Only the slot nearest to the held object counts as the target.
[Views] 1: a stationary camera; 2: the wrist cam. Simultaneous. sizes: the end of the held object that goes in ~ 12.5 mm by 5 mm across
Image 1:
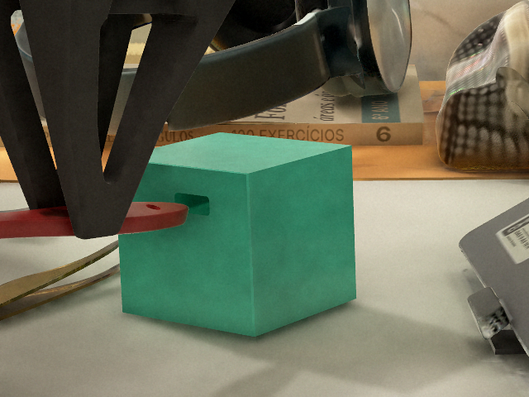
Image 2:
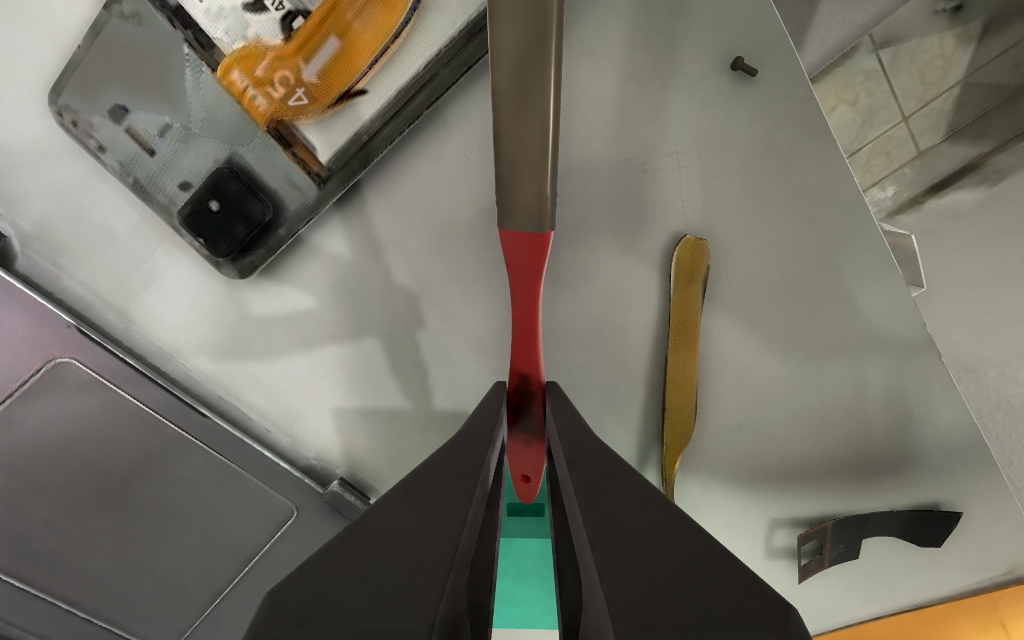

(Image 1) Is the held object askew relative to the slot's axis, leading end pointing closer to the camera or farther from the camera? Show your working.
Leading end at [185, 213]
50 mm back along its center line: [61, 222]
If it were straight, that would be at [60, 248]
The difference has a component of 6.7 px closer to the camera
At about 2.6 px/mm, that's 6.7 / 2.6 = 2.6 mm
Its tail end leans asin(2.6 / 50) = 3° that way, so its leading end points farther from the camera
Answer: Farther

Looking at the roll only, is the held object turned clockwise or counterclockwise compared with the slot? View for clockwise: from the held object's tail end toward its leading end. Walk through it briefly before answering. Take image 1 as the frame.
Across its leading end, its midline runs from [183, 221] to [187, 205]
Matched to the slot, that would run from [184, 222] to [185, 204]
So it's rolled about 14° clockwise
Answer: Clockwise

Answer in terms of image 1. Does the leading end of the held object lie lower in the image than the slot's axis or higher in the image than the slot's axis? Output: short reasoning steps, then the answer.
Leading end at [185, 213], slot at [192, 204]
Gap along the axis ≈ 2.6 mm
Pushed straight in, it lands at [191, 211]
Its miss has a component of 7.0 px down in the image
Scale that way ≈ 3.5 px/mm
Offset = 7.0 / 3.5 = 2.0 mm
Answer: Lower

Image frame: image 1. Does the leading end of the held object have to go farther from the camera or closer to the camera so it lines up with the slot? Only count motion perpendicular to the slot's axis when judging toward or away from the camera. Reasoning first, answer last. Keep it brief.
Image 1: leading end at [185, 213], slot at [192, 204]
Image 2: leading end at [526, 498], slot at [525, 509]
Let g be the gap along the axis, d the offset away from image 1's camera, and s the offset downward in image 1
s ≈ 2.0 mm
In image 1 it looks 2.6 mm out along the axis: 0.68 g + 0.73 d = 2.6
In image 2 it looks 0.4 mm across the axis (right is positive): 0.95 d - 0.31 s = 0.4
Solving: g = 2.7 mm, d = 1.1 mm
Answer: Closer

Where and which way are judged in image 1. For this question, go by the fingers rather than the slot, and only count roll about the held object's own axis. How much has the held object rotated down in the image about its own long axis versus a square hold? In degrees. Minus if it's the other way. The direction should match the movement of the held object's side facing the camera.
+14
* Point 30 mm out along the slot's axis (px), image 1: [120, 224]
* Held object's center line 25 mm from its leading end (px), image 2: [526, 450]
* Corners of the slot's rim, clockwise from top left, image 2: [506, 502], [544, 502], [545, 517], [505, 516]
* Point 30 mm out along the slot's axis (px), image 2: [525, 440]
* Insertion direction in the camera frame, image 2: [0.01, 0.90, 0.43]
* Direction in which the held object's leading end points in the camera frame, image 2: [0.02, 0.83, 0.55]
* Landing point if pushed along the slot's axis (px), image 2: [526, 504]
